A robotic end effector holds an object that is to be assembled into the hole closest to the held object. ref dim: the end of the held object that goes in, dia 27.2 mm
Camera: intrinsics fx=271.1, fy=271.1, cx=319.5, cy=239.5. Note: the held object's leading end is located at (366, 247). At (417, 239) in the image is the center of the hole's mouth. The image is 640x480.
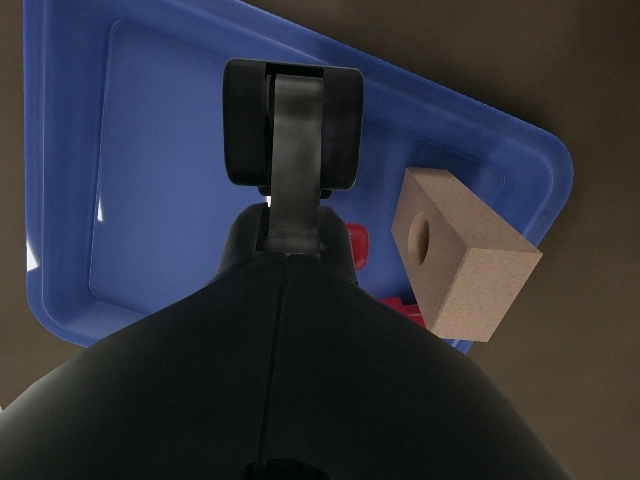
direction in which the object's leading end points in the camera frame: [1.00, 0.07, 0.03]
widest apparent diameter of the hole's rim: 56 px
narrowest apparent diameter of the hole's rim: 21 px
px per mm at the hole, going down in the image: 1.8
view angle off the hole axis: 69.8 deg

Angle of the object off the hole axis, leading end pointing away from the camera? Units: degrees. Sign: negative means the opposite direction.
1.2
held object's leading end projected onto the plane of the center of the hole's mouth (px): (414, 251)
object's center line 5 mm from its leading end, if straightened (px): (357, 246)

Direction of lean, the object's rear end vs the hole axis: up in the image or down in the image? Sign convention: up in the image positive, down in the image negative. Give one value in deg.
-1.0
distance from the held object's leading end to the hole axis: 7.7 mm
